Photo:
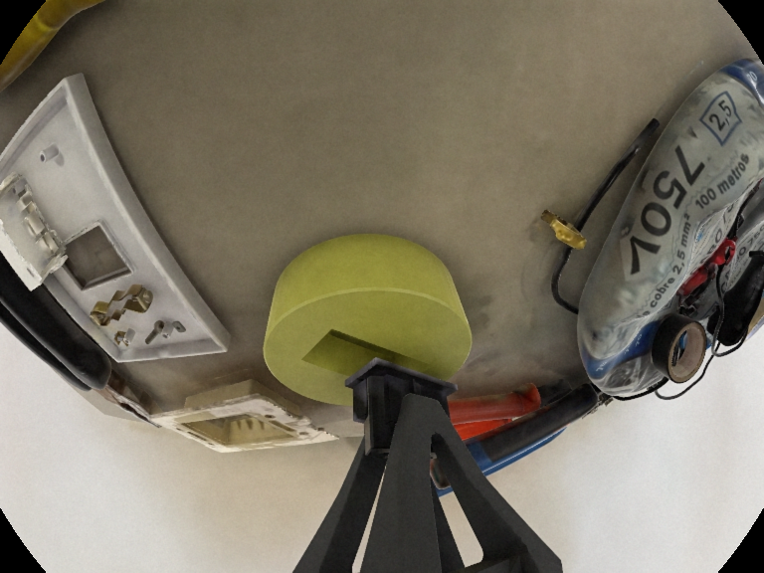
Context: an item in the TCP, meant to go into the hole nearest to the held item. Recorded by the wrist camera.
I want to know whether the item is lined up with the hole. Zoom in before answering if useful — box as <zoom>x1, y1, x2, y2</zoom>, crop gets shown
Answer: <zoom>240, 230, 530, 520</zoom>
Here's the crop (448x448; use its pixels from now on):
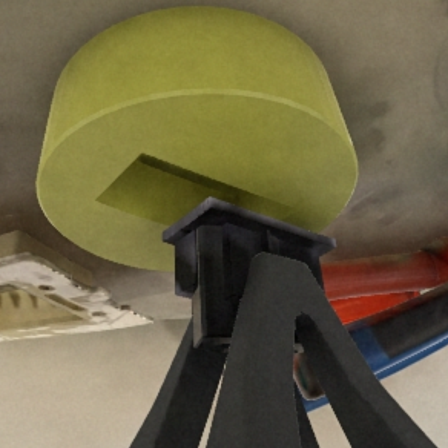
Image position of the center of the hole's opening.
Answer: [199, 207]
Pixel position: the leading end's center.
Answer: [252, 237]
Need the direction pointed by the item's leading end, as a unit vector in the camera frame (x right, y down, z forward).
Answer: [-0.08, -0.68, 0.72]
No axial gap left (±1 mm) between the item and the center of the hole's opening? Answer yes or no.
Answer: no
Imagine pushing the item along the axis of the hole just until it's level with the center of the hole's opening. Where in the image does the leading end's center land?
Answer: [250, 220]
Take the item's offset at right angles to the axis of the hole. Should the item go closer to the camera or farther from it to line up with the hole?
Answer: Closer
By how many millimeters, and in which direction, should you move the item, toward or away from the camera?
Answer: 8.7 mm toward the camera
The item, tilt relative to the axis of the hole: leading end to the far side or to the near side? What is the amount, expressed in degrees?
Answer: 0 degrees
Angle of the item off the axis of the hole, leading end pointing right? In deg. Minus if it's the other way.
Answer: 1
